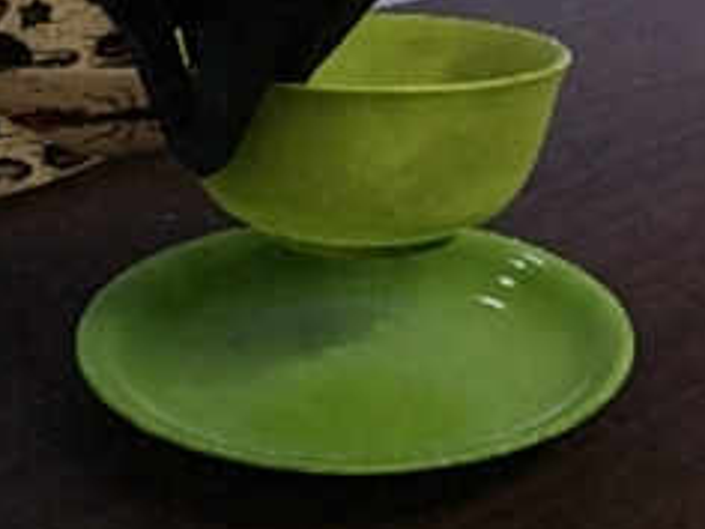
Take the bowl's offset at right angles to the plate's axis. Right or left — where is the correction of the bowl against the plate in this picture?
Left
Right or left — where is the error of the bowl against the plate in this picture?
Right
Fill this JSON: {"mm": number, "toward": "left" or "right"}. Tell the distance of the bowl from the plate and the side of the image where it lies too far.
{"mm": 1.4, "toward": "right"}
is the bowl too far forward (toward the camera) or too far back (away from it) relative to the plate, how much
too far back, 24.2 mm
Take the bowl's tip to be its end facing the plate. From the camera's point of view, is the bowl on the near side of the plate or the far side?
The far side.
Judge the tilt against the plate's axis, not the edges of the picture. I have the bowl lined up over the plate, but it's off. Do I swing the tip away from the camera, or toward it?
Away from the camera.
